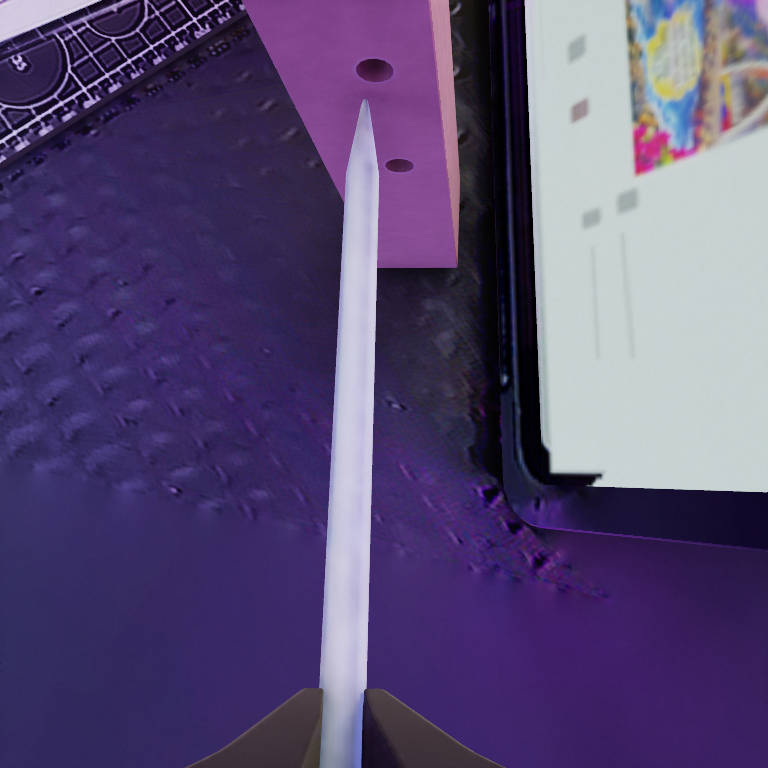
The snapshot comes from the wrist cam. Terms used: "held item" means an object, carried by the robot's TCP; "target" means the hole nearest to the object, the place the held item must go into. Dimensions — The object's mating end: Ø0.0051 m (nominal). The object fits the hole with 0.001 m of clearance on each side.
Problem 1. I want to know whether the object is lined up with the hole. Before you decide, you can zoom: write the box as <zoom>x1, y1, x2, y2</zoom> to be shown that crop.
<zoom>260, 20, 480, 240</zoom>
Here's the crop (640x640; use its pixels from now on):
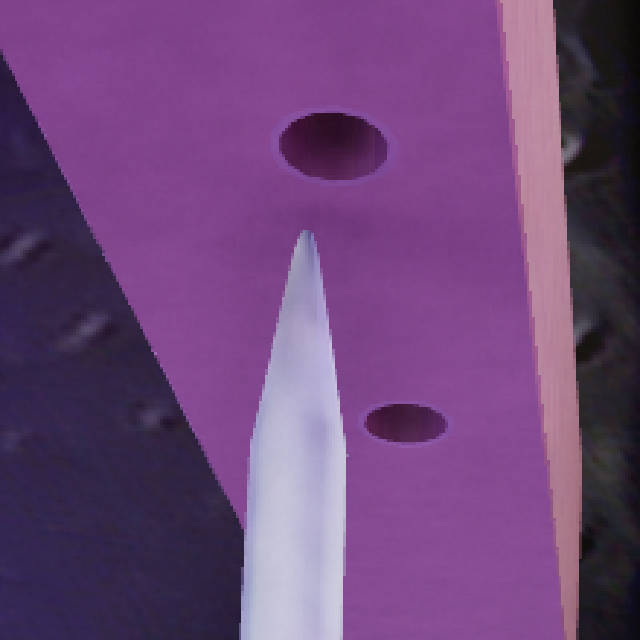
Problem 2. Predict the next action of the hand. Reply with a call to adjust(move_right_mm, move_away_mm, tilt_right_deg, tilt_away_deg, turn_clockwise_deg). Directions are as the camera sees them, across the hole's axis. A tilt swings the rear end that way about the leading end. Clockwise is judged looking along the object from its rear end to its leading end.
adjust(1.5, -7.1, -1, 15, 0)
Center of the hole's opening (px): (333, 147)
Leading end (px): (306, 234)
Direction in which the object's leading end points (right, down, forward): [0.02, -0.93, 0.38]
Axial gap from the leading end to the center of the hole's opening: 1.8 mm
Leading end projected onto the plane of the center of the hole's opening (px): (307, 209)
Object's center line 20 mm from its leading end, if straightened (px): (292, 513)
